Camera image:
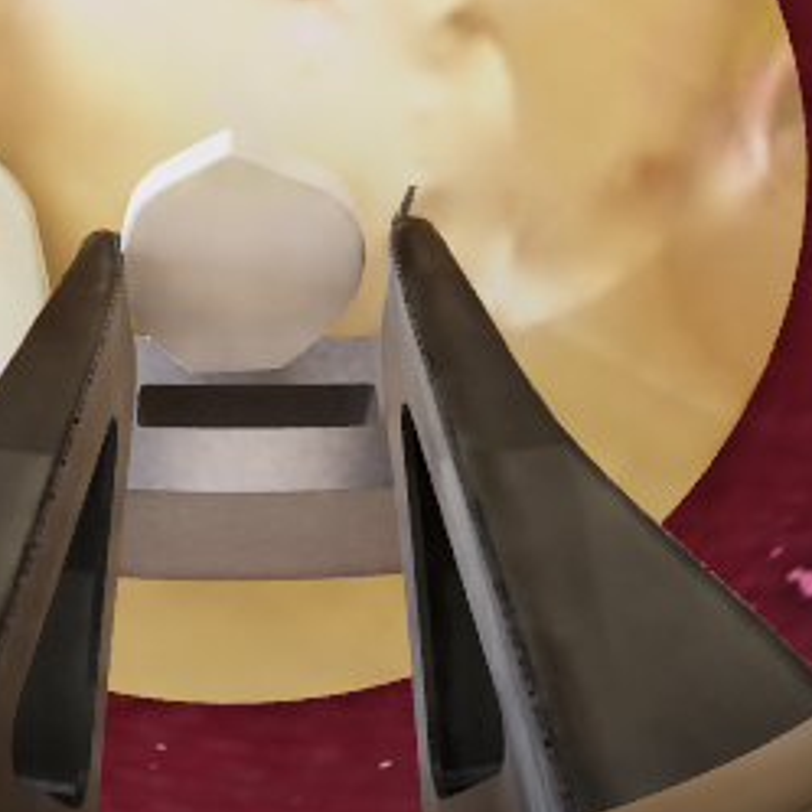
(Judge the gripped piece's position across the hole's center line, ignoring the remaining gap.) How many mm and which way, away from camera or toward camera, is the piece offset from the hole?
5.0 mm away from the camera.
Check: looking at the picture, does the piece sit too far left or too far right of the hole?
Too far left
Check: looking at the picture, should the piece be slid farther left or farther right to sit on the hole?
Farther right
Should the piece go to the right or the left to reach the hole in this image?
The right
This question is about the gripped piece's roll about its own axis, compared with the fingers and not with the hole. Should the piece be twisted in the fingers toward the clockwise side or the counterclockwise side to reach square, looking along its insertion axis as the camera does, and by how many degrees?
the clockwise side, 3 degrees
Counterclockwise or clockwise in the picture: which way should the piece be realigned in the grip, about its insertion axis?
clockwise
